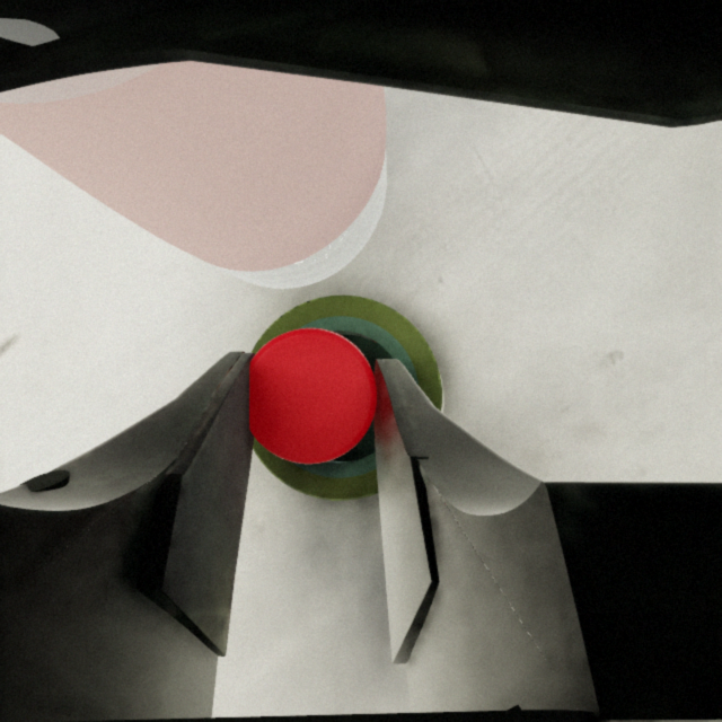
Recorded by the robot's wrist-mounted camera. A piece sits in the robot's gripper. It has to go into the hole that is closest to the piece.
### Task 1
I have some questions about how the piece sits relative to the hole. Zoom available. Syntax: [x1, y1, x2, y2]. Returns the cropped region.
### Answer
[170, 260, 440, 530]
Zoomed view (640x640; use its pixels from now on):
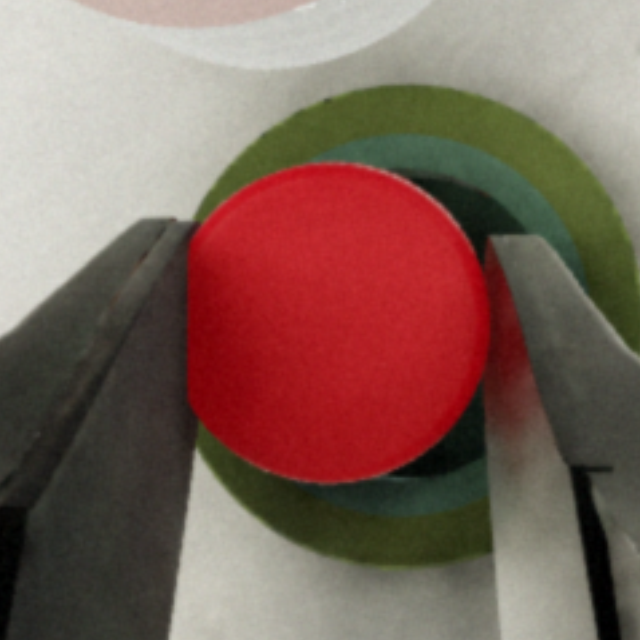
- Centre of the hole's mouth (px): (398, 322)
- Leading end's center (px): (334, 315)
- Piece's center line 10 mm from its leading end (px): (329, 323)
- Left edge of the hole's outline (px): (246, 324)
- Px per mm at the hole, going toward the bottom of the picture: 9.1
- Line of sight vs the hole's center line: 11 degrees
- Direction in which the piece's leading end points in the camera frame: [-0.03, -0.04, 1.00]
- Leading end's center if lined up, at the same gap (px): (376, 316)
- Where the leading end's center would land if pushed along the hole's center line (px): (359, 321)
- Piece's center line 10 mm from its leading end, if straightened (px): (310, 308)
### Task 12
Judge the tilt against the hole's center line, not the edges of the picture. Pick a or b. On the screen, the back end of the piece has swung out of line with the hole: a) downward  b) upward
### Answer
a
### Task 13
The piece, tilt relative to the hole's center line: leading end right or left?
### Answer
Left
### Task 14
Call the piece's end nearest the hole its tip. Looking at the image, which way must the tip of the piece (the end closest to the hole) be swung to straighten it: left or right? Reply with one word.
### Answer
right
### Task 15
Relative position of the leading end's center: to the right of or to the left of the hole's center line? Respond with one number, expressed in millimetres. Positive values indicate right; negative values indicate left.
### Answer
-4.4
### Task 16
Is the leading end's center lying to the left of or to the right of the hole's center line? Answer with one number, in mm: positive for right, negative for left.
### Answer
-4.4
